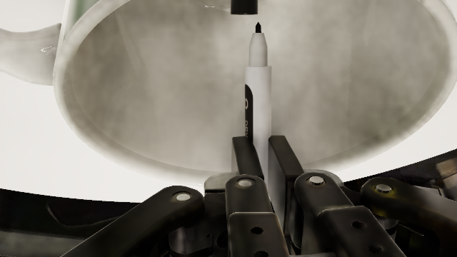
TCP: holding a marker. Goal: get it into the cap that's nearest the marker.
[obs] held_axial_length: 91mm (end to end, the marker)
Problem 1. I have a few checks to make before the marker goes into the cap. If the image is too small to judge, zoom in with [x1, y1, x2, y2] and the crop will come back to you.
[190, 0, 300, 110]
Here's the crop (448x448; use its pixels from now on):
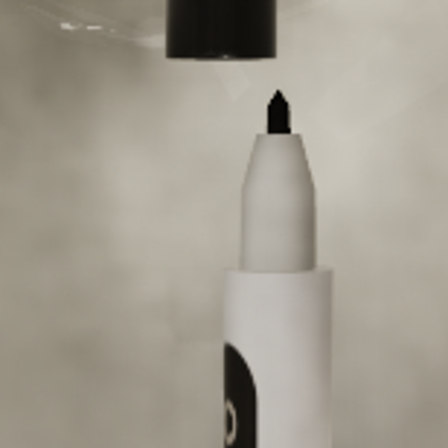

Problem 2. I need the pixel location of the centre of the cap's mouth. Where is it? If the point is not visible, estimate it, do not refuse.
(221,59)

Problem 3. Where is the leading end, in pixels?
(278,88)

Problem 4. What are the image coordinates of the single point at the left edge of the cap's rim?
(179,60)

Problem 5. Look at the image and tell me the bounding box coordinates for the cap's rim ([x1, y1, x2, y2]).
[180, 59, 261, 60]

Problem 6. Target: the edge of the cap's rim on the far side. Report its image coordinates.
(221,60)

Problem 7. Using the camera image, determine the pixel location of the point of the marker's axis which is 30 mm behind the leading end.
(277,420)

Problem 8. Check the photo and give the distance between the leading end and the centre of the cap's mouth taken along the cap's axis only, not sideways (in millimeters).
2.5 mm

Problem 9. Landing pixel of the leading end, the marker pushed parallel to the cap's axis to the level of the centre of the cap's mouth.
(278,59)

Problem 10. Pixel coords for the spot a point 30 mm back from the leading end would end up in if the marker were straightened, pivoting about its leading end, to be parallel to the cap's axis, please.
(274,419)
